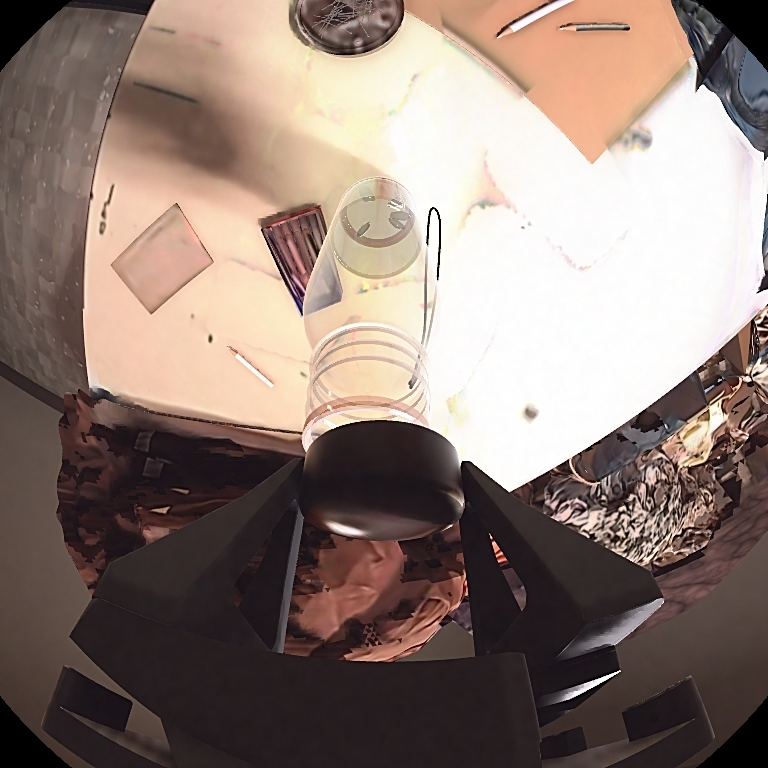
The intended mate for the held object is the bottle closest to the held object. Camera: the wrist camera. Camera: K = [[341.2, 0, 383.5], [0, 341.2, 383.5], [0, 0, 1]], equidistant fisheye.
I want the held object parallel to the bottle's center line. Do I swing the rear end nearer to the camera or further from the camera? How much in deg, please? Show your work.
If it were straight, the held object would be seen about 60° from end-on
It's seen about 60° from end-on
Its rear end leans 60 - 60 = 0°
So: 0°
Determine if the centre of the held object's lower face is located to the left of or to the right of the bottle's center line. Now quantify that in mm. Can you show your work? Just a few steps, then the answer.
Leading end at (382, 465), bottle at (366, 448)
Gap along the axis ≈ 5.3 mm
Pushed straight on, it lands at (382, 452)
Its miss has a component of 15.7 px to the right
Scale that way ≈ 2.8 px/mm
Offset = 15.7 / 2.8 = 5.6 mm
So: 5.6 mm right
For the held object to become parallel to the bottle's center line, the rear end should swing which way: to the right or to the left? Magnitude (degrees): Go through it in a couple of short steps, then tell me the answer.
Leading end at (382, 465)
20 mm back along its center line: (381, 518)
If it were straight, that would be at (382, 518)
The difference has a component of 0.6 px to the left
At about 3.11 px/mm, that's 0.6 / 3.11 = 0.2 mm
Its rear end leans asin(0.2 / 20) = 1° that way, so its leading end points to the right
So: 1° right
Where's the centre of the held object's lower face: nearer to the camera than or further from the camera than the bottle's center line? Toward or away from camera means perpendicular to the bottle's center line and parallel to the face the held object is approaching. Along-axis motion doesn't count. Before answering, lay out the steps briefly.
Leading end at (382, 465), bottle at (366, 448)
Gap along the axis ≈ 5.3 mm
Pushed straight on, it lands at (382, 452)
Its miss has a component of 3.8 px further from the camera
Scale that way ≈ 1.49 px/mm
Offset = 3.8 / 1.49 = 2.6 mm
So: further
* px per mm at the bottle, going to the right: 2.8
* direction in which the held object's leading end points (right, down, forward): [0.01, -0.73, 0.69]
